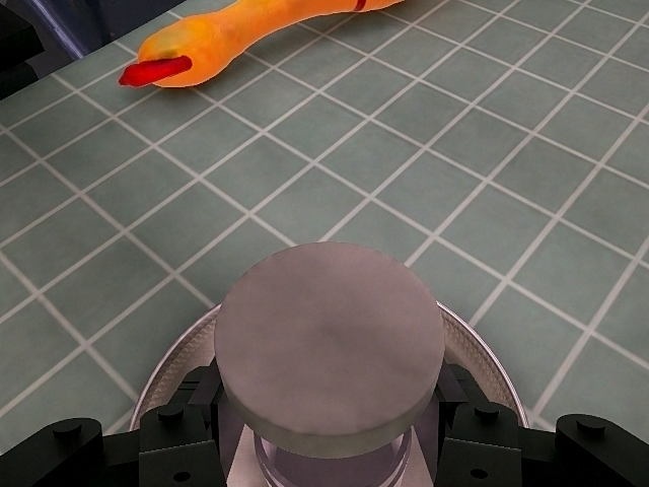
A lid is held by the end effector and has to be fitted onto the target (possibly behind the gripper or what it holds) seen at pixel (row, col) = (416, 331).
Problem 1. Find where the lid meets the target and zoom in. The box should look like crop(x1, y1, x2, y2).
crop(180, 167, 500, 487)
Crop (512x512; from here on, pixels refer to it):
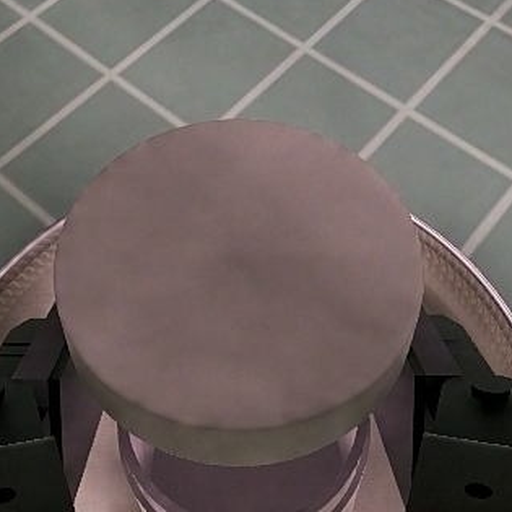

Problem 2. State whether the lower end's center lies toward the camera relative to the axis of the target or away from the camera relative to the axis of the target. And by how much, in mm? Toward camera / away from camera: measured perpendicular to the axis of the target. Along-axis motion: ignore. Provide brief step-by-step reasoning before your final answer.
Lower end at x=238, y=294, target at x=242, y=399
Gap along the axis ≈ 32.7 mm
Pushed straight on, it lands at x=242, y=375
Its miss has a component of 23.8 px away from the camera
Scale that way ≈ 5.41 px/mm
Offset = 23.8 / 5.41 = 4.4 mm
=> 4.4 mm away

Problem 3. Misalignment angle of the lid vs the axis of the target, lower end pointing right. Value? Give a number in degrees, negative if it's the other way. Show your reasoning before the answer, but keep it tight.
Lower end at x=238, y=294
10 mm back along its center line: x=238, y=256
If it were straight, that would be at x=237, y=262
The difference has a component of 1.5 px right
At about 6.95 px/mm, that's 1.5 / 6.95 = 0.2 mm
Its tail end leans asin(0.2 / 10) = 1° that way, so its lower end points left
=> -1

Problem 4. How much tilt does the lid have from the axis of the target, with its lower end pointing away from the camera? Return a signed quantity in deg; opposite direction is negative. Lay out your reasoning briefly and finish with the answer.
If it were straight, the lid would be seen about 27° from end-on
It's seen about 32° from end-on
Its tail end leans 32 - 27 = 5° away from the camera, so its lower end points toward the camera
=> -5

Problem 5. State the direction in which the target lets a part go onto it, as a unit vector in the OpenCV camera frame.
[0.03, 0.61, 0.79]

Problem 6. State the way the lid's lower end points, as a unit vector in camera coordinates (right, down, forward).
[0.01, 0.69, 0.73]
